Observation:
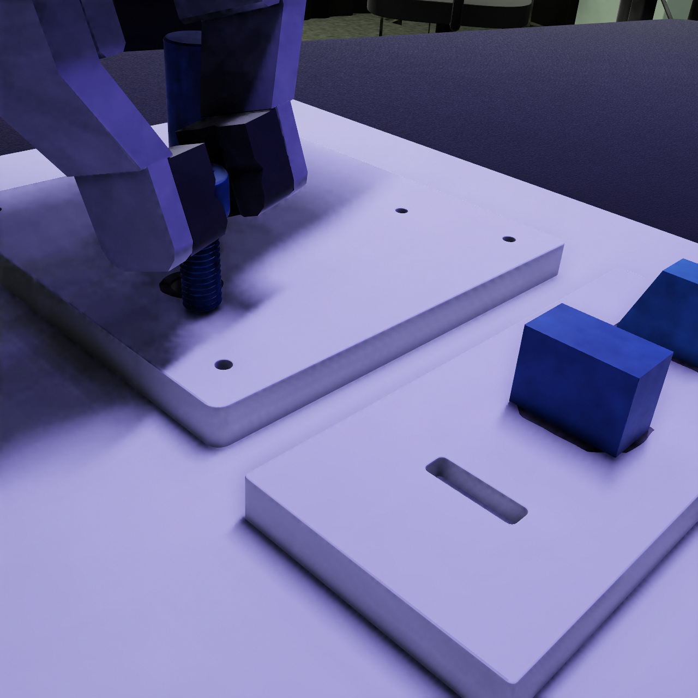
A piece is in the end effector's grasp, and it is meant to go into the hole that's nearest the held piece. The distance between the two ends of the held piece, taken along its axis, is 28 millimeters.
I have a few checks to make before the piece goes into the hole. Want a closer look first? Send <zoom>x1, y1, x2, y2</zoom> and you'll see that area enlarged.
<zoom>130, 190, 270, 330</zoom>
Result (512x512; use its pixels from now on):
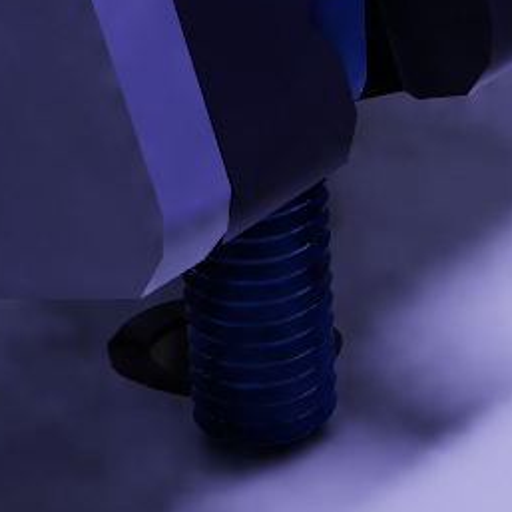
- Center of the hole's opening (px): (225, 344)
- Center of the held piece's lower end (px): (265, 411)
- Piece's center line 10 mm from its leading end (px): (256, 254)
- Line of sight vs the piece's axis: 58°
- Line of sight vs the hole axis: 62°
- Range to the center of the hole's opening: 18.1 cm
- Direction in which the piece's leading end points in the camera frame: [-0.05, 0.81, 0.58]
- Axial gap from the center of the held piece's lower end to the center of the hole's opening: 0.06 cm
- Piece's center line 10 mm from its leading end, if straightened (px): (260, 248)
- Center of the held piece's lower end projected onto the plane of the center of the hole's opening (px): (265, 420)
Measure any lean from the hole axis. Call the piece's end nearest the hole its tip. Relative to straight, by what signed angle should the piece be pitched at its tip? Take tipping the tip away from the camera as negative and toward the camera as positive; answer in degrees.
+3°
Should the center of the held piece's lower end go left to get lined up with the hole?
Yes
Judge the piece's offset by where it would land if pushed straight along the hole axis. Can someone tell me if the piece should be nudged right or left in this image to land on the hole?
It should be nudged left.
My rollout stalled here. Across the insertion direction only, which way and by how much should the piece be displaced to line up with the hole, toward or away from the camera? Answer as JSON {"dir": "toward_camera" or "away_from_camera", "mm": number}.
{"dir": "away_from_camera", "mm": 9.3}
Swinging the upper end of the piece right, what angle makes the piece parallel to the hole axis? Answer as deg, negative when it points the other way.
1
